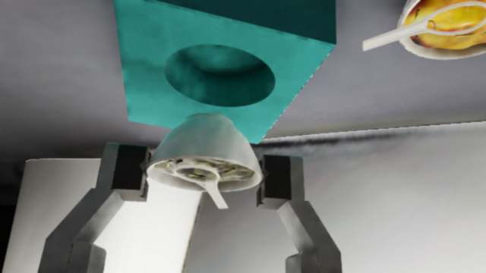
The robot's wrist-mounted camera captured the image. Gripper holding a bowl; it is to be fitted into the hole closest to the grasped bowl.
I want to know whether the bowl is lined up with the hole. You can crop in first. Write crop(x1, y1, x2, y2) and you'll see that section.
crop(80, 13, 340, 273)
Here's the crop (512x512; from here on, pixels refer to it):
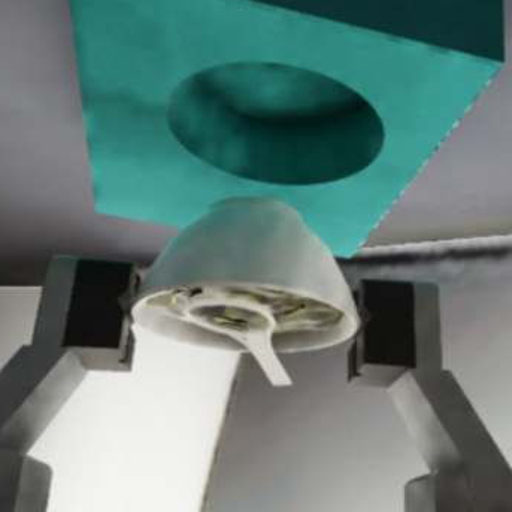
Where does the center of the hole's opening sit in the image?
(275, 132)
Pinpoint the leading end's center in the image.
(254, 218)
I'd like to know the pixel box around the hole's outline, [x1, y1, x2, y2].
[165, 62, 383, 185]
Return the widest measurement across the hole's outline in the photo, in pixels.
221
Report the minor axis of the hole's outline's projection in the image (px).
120
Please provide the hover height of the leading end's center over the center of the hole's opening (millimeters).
14.2
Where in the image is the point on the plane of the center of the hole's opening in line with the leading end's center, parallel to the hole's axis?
(263, 157)
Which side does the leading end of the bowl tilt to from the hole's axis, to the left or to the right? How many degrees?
3° left
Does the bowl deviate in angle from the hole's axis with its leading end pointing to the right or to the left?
left
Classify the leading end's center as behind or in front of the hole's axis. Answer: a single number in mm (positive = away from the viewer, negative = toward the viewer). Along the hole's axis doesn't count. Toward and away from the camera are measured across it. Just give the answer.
10.4
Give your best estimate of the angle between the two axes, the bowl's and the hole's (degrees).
3
